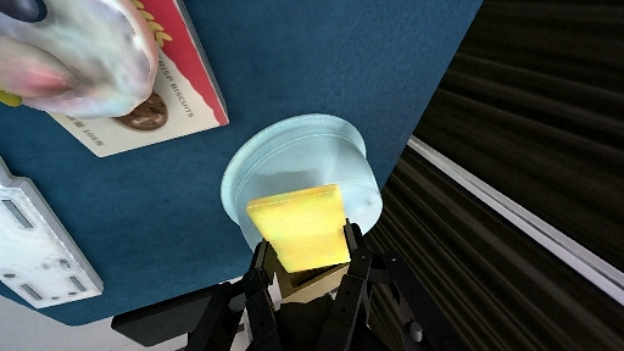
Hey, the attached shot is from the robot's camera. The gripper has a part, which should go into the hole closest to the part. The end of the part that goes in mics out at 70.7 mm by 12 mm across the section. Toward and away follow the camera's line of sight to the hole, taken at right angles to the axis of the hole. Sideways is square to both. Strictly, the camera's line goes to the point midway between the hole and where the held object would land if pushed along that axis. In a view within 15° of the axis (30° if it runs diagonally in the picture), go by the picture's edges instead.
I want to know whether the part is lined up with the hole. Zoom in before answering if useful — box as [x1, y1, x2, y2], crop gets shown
[240, 180, 380, 320]
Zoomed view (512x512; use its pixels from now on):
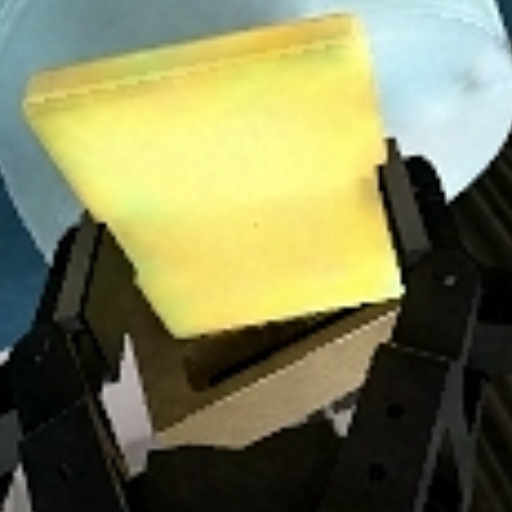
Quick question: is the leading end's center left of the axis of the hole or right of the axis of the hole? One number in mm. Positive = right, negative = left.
-0.9
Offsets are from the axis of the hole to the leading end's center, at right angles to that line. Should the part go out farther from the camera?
No
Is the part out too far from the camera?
Yes
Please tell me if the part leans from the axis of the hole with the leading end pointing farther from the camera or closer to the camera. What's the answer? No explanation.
Closer
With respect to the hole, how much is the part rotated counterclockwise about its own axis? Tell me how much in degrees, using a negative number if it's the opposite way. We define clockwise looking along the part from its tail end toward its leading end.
-16
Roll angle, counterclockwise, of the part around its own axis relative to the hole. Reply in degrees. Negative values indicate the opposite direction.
-16
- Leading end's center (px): [288, 301]
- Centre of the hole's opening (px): [298, 315]
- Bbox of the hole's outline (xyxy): [178, 240, 418, 397]
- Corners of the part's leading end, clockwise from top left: [176, 304], [398, 261], [407, 298], [175, 341]
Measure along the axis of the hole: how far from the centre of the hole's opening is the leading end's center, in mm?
Can't tell exactly from this far: about 0 to 11 mm. A closer look would help.
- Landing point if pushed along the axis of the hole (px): [289, 304]
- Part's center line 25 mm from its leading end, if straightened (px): [272, 269]
